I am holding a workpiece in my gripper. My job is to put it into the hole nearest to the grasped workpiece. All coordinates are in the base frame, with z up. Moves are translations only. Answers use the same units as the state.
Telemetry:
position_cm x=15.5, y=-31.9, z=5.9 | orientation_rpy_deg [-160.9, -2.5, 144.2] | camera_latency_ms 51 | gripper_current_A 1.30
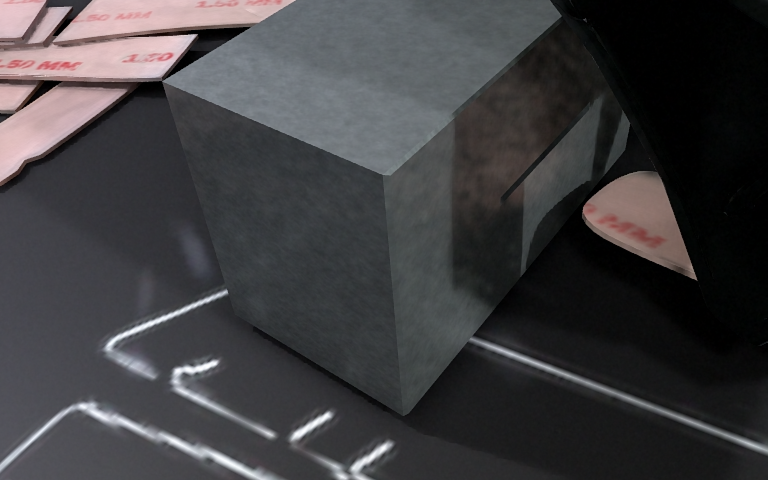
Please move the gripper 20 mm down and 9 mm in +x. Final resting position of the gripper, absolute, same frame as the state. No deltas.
x=16.4, y=-31.9, z=3.9
